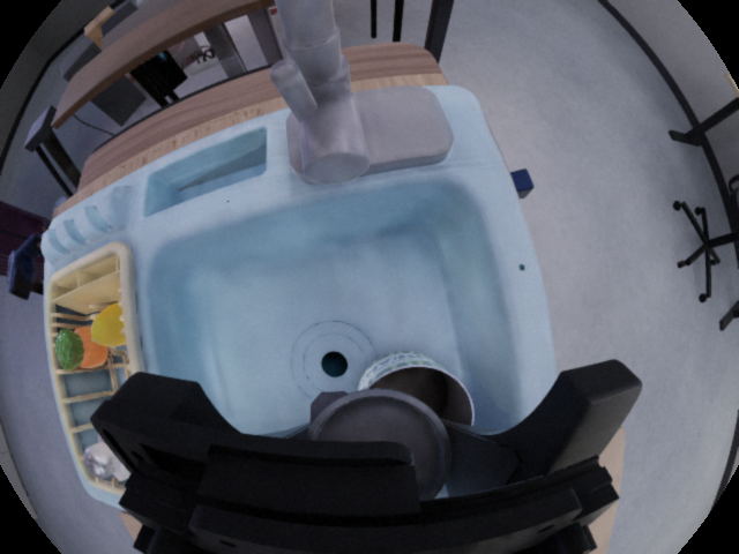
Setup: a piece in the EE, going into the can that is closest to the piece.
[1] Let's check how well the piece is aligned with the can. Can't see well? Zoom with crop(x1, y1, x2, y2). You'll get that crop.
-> crop(250, 224, 580, 554)
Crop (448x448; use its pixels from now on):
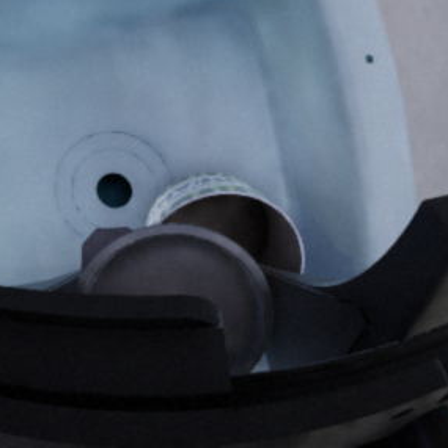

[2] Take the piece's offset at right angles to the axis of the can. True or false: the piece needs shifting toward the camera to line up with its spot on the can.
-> True

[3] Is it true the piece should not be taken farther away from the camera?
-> Yes

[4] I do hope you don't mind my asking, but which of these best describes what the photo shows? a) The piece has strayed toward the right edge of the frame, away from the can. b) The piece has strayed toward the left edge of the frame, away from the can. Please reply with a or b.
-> b

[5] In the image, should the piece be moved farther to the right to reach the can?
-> Yes

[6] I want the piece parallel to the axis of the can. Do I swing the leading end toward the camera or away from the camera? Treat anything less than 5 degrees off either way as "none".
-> Toward

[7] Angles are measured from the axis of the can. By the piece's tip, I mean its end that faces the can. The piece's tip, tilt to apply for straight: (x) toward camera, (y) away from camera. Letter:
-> x
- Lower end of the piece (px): [172, 314]
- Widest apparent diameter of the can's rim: 163 px
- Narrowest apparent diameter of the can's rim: 142 px
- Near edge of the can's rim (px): [209, 195]
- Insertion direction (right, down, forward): [0.01, 0.13, 0.99]
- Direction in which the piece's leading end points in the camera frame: [0.02, 0.35, 0.94]
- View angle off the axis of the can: 24 degrees
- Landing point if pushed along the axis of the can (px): [171, 300]
